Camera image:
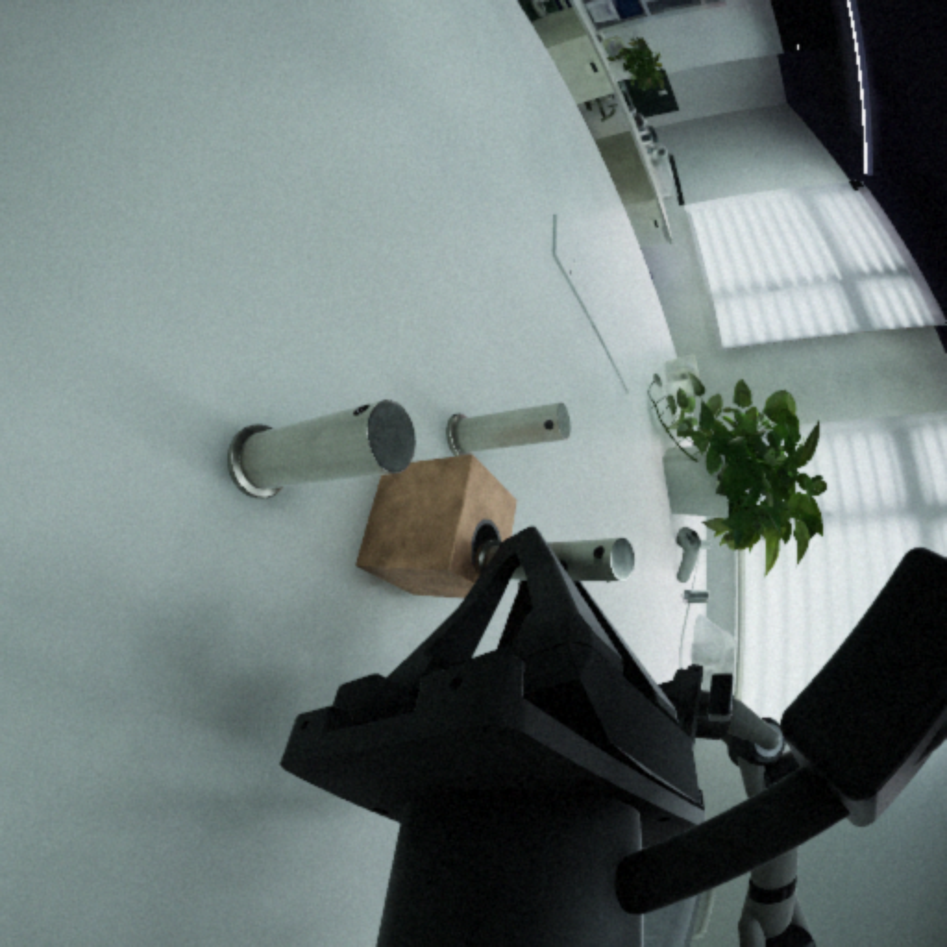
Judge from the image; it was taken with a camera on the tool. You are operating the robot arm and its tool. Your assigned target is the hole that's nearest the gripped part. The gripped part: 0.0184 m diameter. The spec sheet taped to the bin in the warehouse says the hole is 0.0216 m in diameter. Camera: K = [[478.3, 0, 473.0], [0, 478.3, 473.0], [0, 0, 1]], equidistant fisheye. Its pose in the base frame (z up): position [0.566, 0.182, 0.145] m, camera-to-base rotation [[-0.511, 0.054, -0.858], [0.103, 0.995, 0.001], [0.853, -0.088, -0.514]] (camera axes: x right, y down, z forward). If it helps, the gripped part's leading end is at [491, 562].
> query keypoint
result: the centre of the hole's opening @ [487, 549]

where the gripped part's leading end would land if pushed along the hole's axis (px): [484, 562]
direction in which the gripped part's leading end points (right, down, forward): [-0.61, 0.15, 0.78]

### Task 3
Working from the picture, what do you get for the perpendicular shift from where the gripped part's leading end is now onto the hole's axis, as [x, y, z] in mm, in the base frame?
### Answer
[-3.6, -4.4, 0.0]

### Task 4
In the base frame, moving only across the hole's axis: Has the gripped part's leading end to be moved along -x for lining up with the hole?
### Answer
yes
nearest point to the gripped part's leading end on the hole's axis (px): [495, 549]

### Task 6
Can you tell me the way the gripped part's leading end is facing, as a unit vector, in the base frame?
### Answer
[-0.35, 0.08, -0.93]
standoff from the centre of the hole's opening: 3.5 mm
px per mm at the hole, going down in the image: 2.4

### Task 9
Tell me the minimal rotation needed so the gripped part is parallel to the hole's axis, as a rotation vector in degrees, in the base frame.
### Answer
[-5, -20, 0]
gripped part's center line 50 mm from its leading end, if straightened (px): [614, 560]

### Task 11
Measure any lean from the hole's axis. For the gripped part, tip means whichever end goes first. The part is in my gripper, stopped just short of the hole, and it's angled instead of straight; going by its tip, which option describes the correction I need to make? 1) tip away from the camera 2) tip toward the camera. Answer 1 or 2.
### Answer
2

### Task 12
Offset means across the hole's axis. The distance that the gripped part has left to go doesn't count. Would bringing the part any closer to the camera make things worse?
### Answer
Yes

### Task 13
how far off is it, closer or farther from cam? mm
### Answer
closer, 2.7 mm

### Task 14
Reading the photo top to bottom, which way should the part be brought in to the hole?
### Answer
Toward the top

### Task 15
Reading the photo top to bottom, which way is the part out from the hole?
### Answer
Toward the bottom
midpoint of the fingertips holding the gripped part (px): [532, 547]
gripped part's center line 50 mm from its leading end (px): [590, 560]
